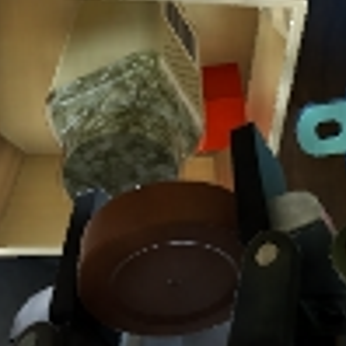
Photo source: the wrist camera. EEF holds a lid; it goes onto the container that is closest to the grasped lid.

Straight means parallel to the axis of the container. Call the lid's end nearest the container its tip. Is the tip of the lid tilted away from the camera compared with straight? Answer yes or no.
no
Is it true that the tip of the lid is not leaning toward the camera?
No
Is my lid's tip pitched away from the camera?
No.
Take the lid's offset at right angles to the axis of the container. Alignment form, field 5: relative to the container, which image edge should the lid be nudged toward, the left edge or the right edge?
Left edge
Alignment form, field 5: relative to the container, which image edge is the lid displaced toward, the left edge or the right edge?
Right edge
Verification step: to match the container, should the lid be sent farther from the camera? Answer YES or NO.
YES
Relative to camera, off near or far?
Near
